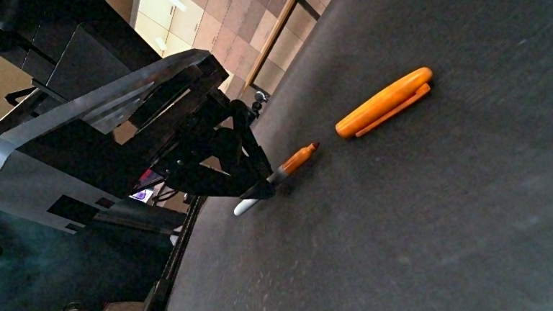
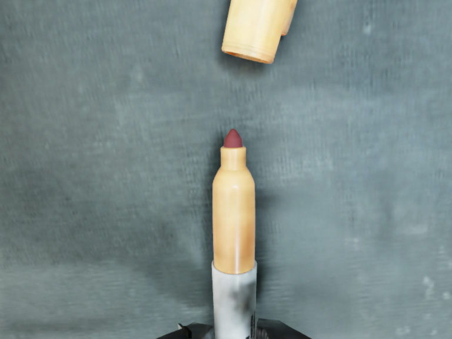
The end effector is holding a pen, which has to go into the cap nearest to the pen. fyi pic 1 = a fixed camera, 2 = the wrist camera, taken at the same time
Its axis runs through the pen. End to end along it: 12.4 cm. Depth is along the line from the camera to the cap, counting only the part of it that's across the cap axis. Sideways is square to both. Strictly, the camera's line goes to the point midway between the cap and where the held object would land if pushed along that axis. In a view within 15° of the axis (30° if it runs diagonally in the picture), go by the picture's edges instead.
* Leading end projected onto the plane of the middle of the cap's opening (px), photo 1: x=337, y=129
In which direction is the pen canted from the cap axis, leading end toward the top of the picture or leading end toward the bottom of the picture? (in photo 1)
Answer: Up
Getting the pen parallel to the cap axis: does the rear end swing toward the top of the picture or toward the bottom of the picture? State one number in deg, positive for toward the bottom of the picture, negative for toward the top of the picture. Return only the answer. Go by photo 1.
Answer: -5
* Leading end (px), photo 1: x=319, y=142
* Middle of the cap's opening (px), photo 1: x=341, y=131
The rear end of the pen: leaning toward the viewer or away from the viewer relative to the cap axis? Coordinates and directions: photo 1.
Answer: Toward
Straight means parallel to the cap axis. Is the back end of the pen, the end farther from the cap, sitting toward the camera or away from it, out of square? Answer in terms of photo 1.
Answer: Toward the camera
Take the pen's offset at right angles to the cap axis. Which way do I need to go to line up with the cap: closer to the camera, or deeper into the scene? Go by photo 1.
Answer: Deeper into the scene.
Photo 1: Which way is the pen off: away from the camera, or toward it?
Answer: toward
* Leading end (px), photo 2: x=233, y=128
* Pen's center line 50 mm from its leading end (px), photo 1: x=277, y=177
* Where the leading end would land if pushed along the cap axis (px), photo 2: x=250, y=56
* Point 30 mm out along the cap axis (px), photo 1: x=312, y=152
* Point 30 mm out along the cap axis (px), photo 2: x=219, y=169
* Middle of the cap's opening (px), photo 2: x=246, y=57
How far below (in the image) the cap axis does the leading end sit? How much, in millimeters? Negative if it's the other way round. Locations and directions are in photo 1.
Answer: -3
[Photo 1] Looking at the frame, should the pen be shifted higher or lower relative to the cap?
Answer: Lower
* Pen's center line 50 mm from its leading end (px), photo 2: x=234, y=304
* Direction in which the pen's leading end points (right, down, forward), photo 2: [-0.01, -0.98, -0.22]
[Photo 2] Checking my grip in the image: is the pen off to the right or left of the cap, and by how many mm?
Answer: Right, 1 mm
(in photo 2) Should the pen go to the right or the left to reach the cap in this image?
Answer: The left
